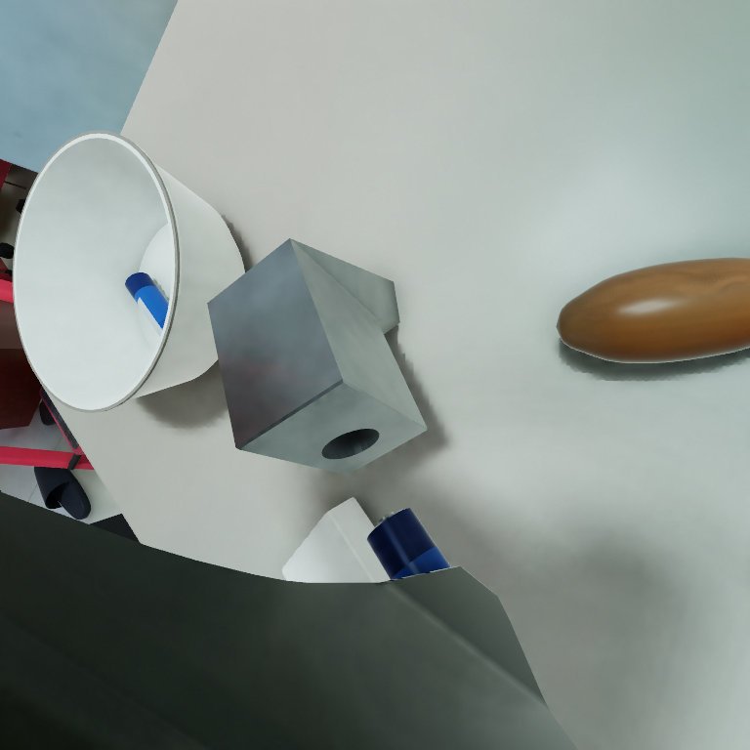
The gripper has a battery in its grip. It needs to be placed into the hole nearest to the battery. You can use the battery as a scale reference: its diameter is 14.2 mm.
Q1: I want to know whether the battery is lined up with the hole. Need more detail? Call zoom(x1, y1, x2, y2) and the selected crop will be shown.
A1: zoom(290, 390, 500, 600)
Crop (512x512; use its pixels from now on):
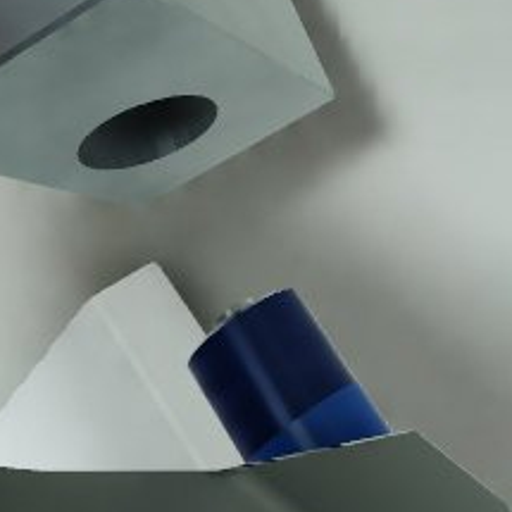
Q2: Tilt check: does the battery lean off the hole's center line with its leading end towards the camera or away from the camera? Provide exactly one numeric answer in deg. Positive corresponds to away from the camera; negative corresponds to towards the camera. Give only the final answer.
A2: 0
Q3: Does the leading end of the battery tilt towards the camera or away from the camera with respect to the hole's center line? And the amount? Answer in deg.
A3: 0°
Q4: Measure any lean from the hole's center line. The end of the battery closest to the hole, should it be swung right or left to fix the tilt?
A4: It should be swung right.
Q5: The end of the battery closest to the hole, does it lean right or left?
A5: It leans left.
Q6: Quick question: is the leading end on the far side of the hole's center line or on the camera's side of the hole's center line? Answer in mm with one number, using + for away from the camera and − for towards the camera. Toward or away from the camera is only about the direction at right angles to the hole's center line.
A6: 0
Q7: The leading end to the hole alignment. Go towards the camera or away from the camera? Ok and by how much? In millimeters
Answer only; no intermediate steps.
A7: 0 mm
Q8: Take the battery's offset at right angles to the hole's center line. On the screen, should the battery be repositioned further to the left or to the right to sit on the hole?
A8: It should be repositioned further to the left.
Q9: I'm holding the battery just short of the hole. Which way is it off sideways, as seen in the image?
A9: Right.
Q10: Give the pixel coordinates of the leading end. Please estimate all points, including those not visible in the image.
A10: [232, 312]
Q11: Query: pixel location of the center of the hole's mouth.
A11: [148, 133]
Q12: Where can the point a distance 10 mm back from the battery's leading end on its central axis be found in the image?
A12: [284, 395]
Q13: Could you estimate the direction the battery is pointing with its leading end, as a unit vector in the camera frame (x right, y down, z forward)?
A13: [-0.54, -0.70, 0.47]
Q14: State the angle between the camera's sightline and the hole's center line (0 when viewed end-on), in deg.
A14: 67
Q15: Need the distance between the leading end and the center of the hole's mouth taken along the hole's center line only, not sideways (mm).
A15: 23
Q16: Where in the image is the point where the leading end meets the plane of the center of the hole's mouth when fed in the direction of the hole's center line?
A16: [164, 127]
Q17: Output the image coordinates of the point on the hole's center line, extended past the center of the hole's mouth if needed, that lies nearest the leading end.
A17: [214, 320]
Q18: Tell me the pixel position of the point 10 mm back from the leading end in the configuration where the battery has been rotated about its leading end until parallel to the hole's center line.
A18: [266, 405]
